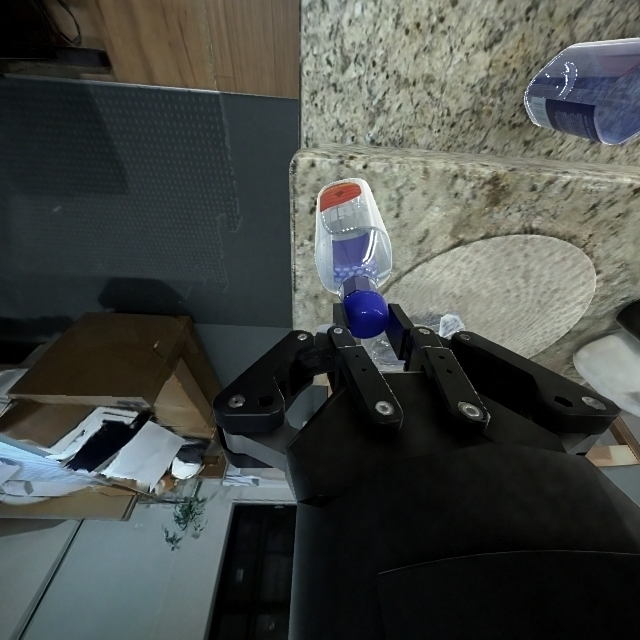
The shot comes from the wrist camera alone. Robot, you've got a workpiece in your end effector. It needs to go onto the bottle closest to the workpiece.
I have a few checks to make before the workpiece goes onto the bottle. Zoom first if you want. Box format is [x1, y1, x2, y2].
[320, 260, 420, 360]
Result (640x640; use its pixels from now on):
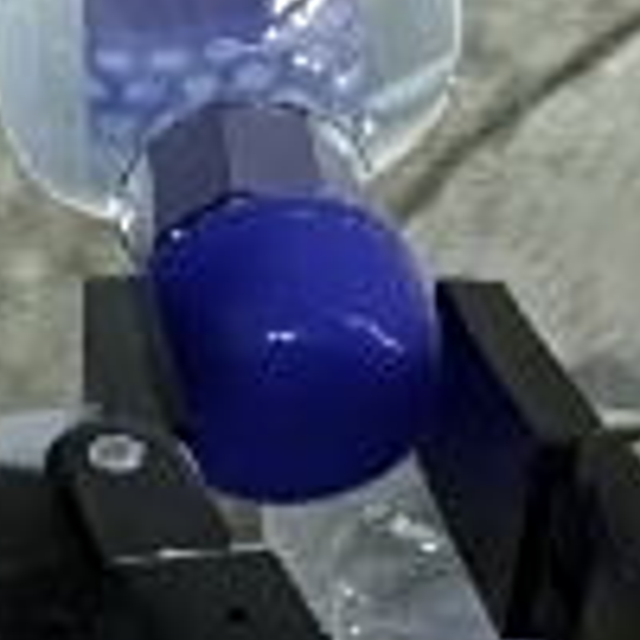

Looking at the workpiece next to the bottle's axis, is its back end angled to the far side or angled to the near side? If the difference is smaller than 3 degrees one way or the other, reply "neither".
neither

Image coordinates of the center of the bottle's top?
[255, 278]

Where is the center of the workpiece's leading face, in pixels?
[275, 294]

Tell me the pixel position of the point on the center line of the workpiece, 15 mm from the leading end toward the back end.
[293, 391]

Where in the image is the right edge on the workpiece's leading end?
[416, 269]

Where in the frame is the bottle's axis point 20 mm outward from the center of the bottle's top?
[275, 406]

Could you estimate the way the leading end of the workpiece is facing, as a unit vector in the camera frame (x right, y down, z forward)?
[-0.01, -0.72, 0.70]

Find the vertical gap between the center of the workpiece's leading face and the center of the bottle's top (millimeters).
3

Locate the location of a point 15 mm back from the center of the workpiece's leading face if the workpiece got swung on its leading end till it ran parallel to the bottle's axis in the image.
[291, 391]

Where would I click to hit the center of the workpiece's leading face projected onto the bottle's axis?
[258, 297]

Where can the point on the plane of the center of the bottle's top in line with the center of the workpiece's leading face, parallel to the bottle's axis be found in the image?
[272, 276]
